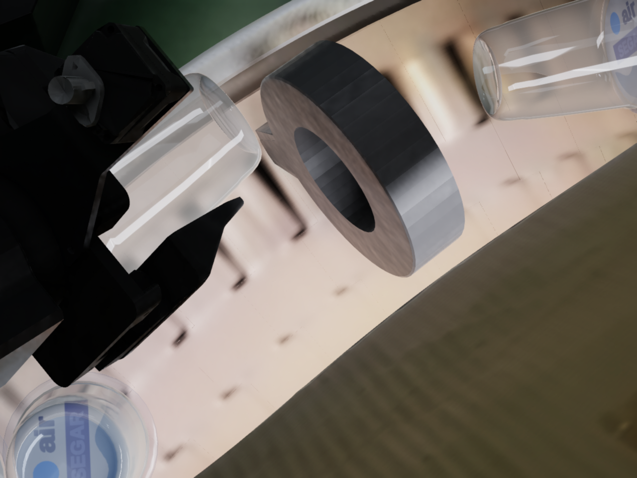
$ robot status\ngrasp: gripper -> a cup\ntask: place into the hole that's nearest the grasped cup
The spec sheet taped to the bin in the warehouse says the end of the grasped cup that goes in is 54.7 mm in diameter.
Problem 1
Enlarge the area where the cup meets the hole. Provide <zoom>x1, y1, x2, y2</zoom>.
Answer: <zoom>80, 0, 460, 380</zoom>
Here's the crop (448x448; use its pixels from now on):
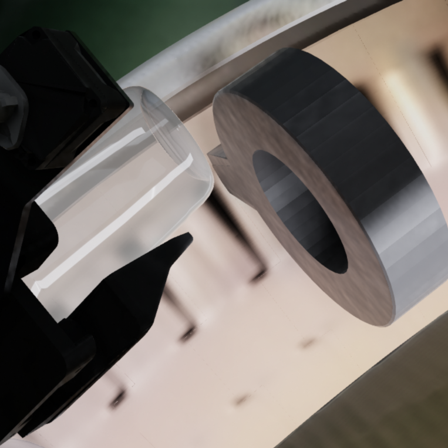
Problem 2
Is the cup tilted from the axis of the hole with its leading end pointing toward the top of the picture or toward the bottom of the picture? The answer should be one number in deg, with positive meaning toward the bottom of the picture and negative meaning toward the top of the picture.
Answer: -2
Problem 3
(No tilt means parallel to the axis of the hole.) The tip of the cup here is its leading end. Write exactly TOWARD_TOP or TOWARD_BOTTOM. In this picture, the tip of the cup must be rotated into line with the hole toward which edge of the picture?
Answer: TOWARD_BOTTOM
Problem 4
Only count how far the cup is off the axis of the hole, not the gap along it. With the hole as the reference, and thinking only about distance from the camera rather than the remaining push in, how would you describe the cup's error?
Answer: Closer to the camera than the target
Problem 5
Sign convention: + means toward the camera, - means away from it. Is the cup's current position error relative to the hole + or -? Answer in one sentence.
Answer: The error is +.
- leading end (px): [176, 135]
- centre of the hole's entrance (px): [299, 212]
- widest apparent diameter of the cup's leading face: 128 px
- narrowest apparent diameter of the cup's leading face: 26 px
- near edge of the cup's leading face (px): [185, 124]
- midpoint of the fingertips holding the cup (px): [126, 176]
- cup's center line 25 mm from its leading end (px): [122, 176]
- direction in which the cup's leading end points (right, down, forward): [0.76, -0.62, 0.20]
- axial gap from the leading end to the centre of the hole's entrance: 24.0 mm
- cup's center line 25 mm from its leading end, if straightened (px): [121, 174]
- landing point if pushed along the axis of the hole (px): [228, 99]
